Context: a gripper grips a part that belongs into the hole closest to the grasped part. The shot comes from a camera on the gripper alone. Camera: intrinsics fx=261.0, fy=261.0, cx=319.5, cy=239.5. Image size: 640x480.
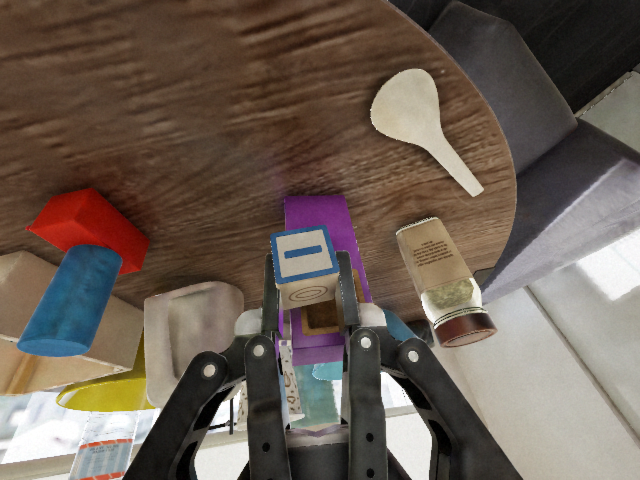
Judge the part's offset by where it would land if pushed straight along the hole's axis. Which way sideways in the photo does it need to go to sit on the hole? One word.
right

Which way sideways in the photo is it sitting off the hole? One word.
left

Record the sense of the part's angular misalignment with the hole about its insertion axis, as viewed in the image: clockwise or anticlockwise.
anticlockwise

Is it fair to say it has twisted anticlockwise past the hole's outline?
Yes

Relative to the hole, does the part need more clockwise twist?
Yes.

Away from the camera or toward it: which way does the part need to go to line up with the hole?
toward

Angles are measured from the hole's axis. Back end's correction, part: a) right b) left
a

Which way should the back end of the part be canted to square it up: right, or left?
It should be canted right.

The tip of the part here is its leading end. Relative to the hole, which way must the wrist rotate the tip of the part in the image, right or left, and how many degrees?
Left, 4 degrees
